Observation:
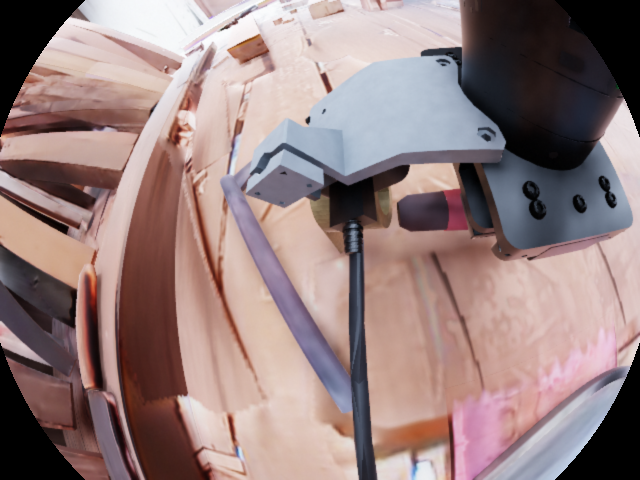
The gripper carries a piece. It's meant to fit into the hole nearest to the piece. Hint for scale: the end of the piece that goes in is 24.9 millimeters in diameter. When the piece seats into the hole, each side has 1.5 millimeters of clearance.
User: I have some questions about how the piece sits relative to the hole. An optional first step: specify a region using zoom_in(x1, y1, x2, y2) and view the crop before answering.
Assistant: zoom_in(340, 160, 470, 290)
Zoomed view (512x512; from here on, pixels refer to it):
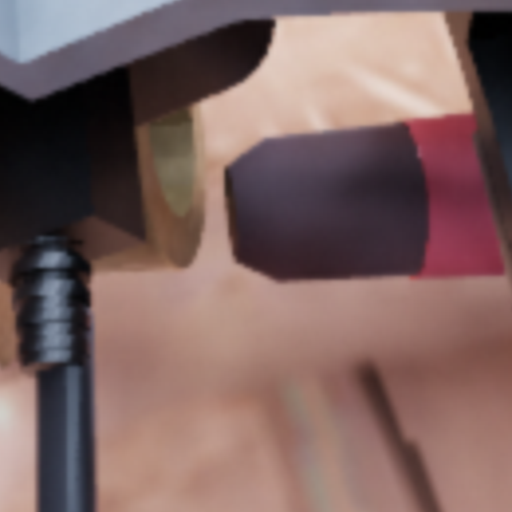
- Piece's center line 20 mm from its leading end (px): [347, 204]
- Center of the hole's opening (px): [172, 125]
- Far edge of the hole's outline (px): [193, 128]
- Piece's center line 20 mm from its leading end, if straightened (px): [351, 205]
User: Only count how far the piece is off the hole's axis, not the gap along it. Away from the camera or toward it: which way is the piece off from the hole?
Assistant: away
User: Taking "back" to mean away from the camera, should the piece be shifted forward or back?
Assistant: forward
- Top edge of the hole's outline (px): [161, 35]
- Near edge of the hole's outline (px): [147, 123]
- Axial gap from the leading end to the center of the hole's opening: 0.0057 m
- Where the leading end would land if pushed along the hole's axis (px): [197, 216]
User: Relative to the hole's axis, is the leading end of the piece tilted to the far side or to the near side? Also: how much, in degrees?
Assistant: 17 degrees to the near side
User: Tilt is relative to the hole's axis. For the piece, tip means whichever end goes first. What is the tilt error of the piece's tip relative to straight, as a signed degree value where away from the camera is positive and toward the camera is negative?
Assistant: -17°
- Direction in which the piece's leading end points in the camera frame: [-0.97, 0.08, 0.24]
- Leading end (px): [231, 214]
